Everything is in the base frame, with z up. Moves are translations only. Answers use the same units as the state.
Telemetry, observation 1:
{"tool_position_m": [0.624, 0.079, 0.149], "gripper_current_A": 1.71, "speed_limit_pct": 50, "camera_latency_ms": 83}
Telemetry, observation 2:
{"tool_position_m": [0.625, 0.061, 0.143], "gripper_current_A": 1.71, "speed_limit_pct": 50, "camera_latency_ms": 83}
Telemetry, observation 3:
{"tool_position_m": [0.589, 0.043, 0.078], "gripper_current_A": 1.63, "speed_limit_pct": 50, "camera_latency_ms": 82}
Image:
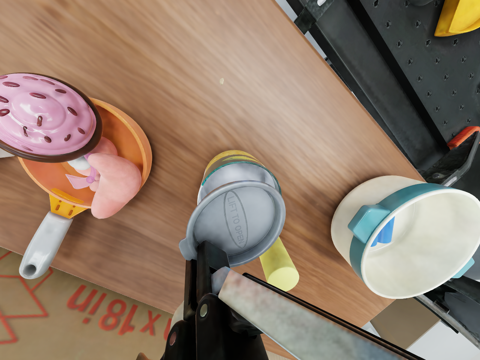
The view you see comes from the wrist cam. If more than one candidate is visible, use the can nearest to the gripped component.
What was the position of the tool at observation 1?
[0.624, 0.079, 0.149]
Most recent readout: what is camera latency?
82 ms
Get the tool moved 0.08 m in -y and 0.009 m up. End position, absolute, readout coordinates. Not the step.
[0.589, -0.037, 0.087]
